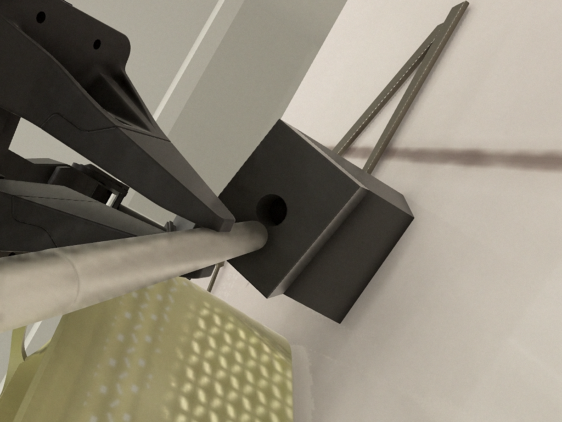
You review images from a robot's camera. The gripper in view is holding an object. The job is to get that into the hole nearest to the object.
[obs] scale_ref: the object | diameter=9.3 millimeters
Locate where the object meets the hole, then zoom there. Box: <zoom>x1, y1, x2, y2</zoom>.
<zoom>170, 180, 330, 340</zoom>
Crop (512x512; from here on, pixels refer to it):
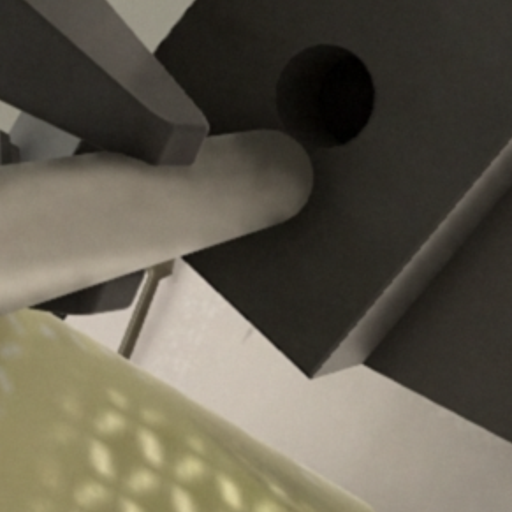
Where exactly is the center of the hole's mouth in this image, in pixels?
(324, 96)
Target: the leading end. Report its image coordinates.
(269, 176)
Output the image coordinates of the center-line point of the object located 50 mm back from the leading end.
(104, 214)
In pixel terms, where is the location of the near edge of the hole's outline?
(374, 98)
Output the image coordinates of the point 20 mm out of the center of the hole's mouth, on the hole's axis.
(256, 88)
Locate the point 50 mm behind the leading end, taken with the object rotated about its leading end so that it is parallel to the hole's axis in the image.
(44, 177)
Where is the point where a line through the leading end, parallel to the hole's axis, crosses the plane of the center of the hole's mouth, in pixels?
(287, 176)
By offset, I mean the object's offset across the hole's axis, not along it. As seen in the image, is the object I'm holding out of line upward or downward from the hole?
downward
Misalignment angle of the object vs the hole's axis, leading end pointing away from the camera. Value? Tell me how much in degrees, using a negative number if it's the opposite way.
+6
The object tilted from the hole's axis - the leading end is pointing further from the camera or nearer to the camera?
Further
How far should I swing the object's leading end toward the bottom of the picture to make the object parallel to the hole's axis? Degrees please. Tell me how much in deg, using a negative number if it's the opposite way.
+3
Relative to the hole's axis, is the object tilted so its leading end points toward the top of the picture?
Yes
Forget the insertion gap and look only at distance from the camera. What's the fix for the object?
Move it toward the camera.
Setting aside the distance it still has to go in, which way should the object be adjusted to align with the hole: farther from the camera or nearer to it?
Nearer
